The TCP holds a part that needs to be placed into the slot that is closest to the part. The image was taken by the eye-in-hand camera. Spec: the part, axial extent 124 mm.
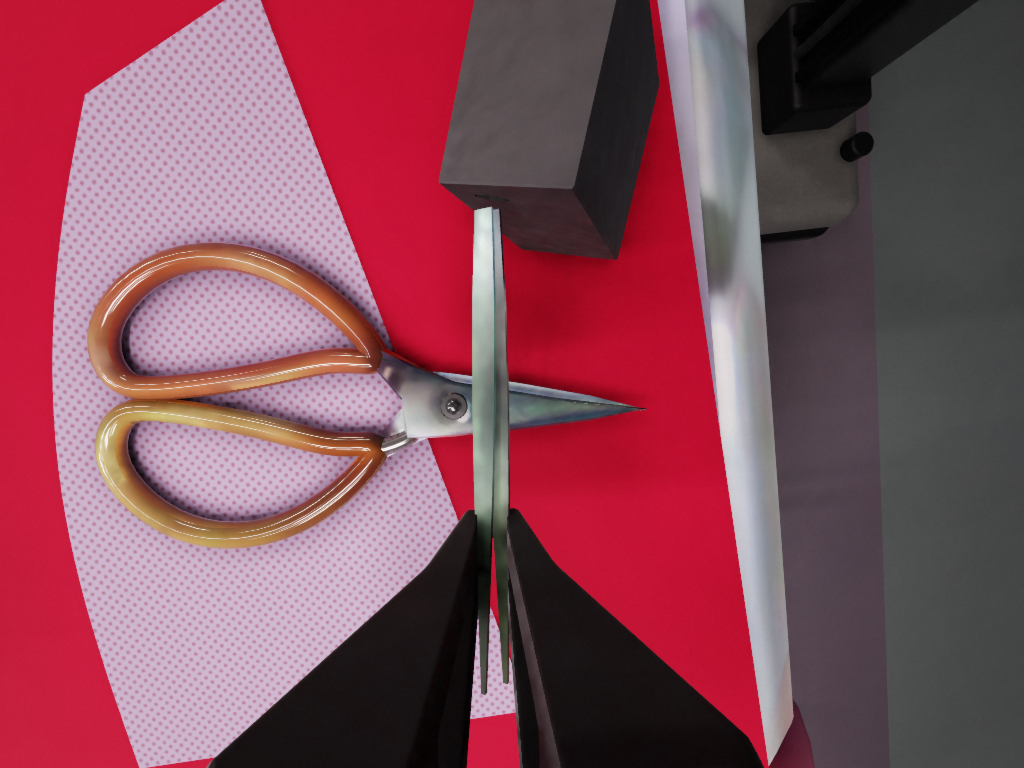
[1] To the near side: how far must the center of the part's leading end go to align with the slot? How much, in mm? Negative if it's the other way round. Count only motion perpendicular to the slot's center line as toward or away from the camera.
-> -9.0
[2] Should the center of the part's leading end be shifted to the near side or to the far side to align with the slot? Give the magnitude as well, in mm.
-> 9.0 mm to the far side
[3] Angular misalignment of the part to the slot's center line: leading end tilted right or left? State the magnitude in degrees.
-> 12° left
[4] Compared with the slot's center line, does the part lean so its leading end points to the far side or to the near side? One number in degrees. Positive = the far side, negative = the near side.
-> 8
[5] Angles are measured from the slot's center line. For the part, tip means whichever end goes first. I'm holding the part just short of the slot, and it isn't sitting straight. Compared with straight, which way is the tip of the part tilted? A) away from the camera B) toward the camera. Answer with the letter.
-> A
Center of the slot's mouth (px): [492, 198]
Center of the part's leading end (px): [487, 209]
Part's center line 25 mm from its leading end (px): [488, 305]
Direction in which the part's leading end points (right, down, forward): [-0.02, -1.00, 0.02]
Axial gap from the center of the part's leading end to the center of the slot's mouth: 6.0 mm
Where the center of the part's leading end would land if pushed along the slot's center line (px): [492, 185]
